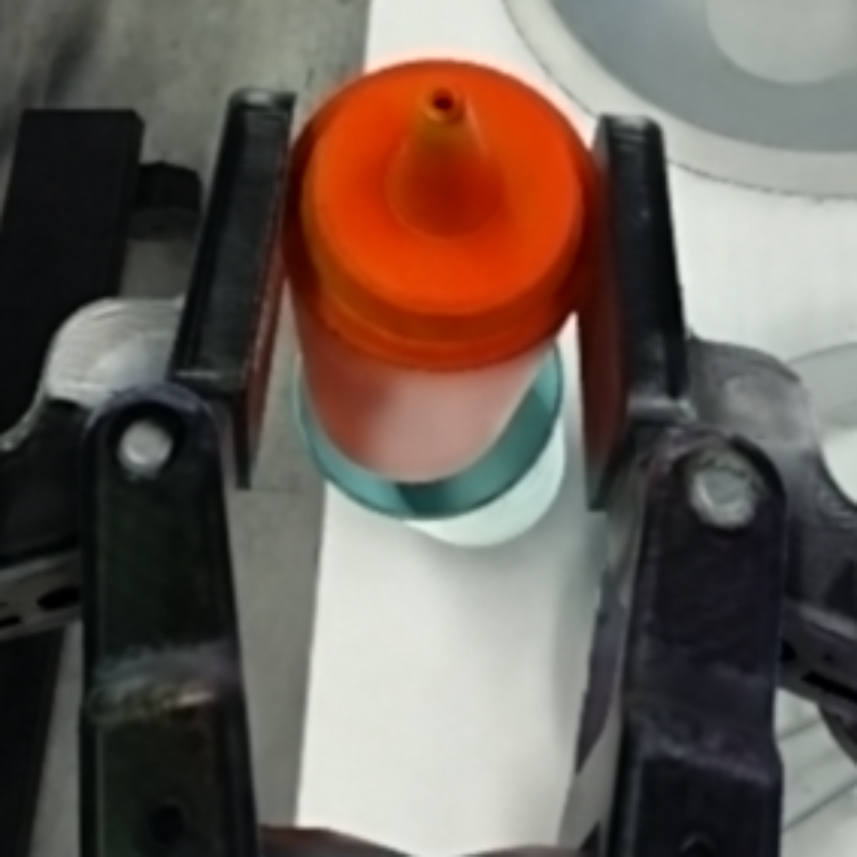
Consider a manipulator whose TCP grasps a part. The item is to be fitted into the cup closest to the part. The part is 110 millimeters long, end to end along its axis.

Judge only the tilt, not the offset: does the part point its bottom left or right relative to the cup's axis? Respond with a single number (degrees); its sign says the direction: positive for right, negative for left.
-12
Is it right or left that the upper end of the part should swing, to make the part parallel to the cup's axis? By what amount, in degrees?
Left, 12°
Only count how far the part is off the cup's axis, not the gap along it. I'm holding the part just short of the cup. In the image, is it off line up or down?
down
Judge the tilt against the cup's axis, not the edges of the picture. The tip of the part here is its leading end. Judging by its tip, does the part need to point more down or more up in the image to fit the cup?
down
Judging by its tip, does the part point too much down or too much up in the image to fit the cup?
up
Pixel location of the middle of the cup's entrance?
(425, 378)
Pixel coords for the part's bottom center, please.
(411, 375)
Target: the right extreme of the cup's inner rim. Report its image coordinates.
(557, 372)
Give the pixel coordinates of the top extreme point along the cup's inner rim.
(425, 253)
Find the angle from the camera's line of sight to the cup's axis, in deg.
16°
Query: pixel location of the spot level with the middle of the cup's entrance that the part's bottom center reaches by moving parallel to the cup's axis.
(422, 392)
